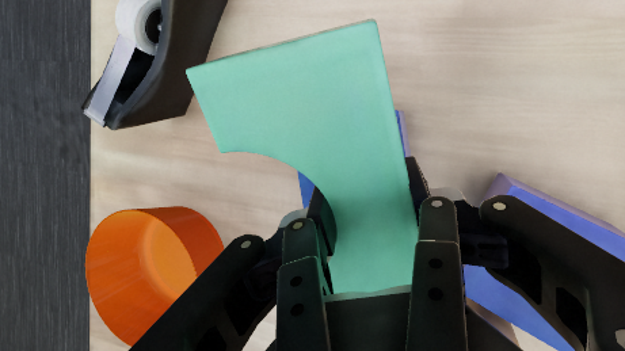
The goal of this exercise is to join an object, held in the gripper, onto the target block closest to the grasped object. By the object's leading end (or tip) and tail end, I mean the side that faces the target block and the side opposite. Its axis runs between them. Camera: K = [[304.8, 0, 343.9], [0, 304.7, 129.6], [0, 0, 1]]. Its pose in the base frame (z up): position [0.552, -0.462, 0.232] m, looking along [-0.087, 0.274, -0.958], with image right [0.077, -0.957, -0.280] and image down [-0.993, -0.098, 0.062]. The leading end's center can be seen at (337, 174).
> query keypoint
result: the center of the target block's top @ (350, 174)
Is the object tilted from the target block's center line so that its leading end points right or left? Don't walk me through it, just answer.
Left

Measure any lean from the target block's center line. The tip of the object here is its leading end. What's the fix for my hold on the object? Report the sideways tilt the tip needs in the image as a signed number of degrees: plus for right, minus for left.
11.3°

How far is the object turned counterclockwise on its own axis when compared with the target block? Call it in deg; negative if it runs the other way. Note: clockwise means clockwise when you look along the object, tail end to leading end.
1.4

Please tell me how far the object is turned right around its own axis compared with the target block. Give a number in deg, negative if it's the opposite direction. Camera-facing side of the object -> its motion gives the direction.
-1.4

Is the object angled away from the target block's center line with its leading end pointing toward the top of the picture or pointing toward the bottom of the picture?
Up

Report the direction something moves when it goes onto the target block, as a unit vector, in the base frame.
[0.00, 0.00, -1.00]

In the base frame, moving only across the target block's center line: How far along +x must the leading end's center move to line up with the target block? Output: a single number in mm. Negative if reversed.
-6.8

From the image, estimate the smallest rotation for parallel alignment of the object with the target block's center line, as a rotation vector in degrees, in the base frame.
[-13, 17, 0]

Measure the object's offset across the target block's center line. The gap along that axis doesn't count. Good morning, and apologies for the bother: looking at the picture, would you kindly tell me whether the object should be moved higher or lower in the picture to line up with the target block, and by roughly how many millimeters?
Lower, by 6.7 mm

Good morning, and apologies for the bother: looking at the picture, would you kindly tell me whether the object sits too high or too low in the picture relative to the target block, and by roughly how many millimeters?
Too high, by 6.7 mm

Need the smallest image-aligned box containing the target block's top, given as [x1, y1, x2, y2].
[289, 108, 417, 232]

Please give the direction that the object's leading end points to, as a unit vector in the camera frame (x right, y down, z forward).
[0.07, -0.36, 0.93]

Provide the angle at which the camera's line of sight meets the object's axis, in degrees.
30.2

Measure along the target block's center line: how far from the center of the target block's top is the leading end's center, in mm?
Unclear from this far: probably 24 to 46 mm. A closer look would help.

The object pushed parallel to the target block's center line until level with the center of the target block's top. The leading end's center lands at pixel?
(352, 164)

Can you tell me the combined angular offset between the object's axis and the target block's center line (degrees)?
21.2
